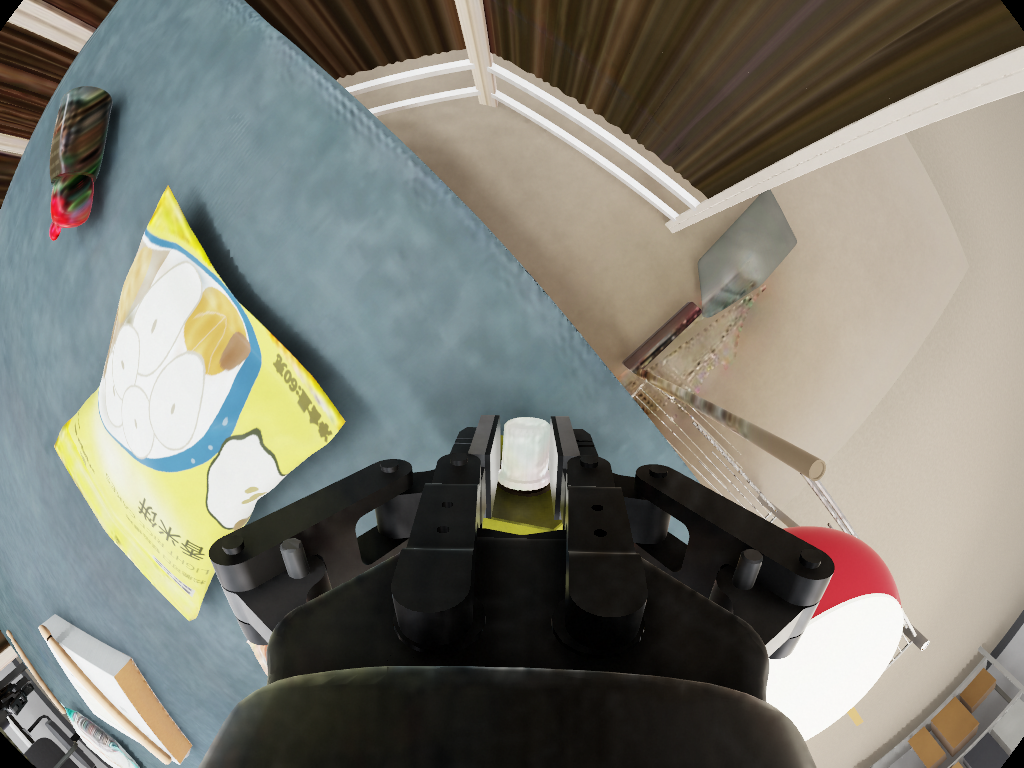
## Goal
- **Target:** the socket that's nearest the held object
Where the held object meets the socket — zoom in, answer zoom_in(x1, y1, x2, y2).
zoom_in(430, 390, 600, 560)
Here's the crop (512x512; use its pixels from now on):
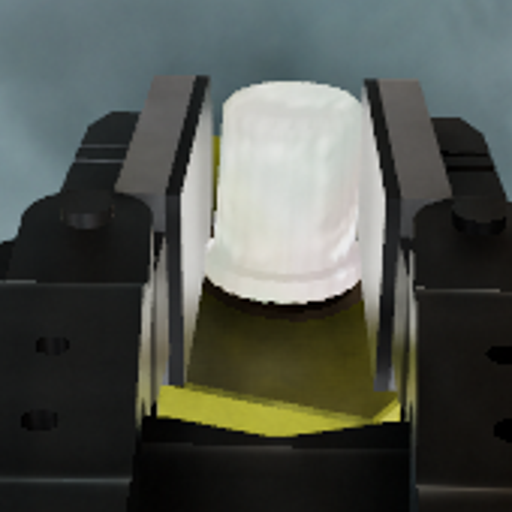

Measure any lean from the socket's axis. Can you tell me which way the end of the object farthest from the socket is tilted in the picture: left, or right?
Left

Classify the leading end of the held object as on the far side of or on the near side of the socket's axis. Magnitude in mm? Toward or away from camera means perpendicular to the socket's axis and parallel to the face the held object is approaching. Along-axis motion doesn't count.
Near side, 7.6 mm

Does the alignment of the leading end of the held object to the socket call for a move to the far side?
Yes

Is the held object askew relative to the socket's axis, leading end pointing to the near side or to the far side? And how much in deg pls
Near side, 14°

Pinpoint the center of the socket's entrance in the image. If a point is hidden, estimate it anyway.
(279, 259)

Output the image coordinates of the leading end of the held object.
(283, 272)

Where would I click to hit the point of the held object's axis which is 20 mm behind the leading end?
(287, 118)

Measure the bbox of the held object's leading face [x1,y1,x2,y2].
[202, 242, 364, 306]

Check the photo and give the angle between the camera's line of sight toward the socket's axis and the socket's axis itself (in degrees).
52°

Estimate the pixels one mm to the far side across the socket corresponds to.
4.7

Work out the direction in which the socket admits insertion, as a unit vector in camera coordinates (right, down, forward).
[-0.10, 0.89, 0.44]

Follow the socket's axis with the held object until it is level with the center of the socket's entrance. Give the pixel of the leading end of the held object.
(279, 296)

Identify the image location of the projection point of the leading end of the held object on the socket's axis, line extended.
(283, 235)

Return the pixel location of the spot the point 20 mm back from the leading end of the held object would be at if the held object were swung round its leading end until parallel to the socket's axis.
(303, 138)

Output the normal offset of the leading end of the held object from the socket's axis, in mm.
7.6 mm
